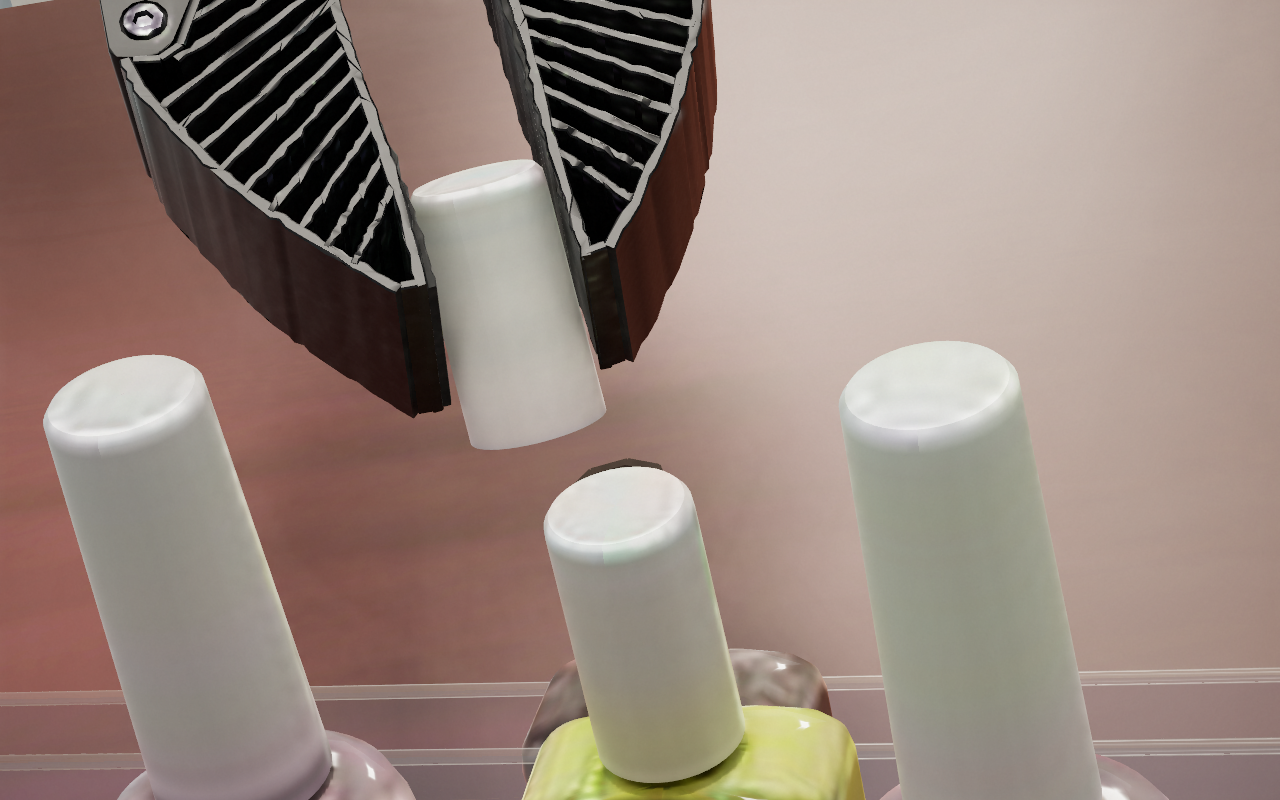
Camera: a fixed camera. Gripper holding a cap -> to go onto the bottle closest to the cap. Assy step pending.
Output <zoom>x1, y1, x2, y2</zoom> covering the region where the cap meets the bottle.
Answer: <zoom>220, 80, 780, 640</zoom>
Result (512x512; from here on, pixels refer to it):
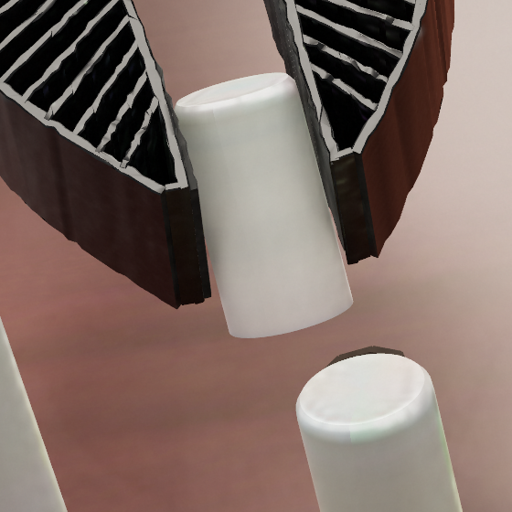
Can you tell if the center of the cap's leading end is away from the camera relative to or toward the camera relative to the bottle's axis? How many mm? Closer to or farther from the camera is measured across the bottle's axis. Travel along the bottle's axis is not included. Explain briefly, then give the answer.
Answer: Lower end at [291, 316], bottle at [363, 371]
Gap along the axis ≈ 11.5 mm
Pushed straight on, it lands at [310, 391]
Its miss has a component of 6.7 px toward the camera
Scale that way ≈ 4.06 px/mm
Offset = 6.7 / 4.06 = 1.7 mm
So: Toward, 1.7 mm
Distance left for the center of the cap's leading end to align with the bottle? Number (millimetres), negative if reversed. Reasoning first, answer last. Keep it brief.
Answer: Lower end at [291, 316], bottle at [363, 371]
Gap along the axis ≈ 11.5 mm
Pushed straight on, it lands at [310, 391]
Its miss has a component of 56.4 px left
Scale that way ≈ 7.77 px/mm
Offset = 56.4 / 7.77 = 7.3 mm
So: -7.3
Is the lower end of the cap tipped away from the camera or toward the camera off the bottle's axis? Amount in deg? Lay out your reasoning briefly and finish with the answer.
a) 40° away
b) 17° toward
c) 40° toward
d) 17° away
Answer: If it were straight, the cap would be seen about 60° from end-on
It's seen about 77° from end-on
Its top leans 77 - 60 = 17° away from the camera, so its lower end points toward the camera
So: b
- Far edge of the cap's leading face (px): [288, 302]
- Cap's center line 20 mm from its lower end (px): [252, 165]
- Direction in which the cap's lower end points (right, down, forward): [0.24, 0.94, 0.23]
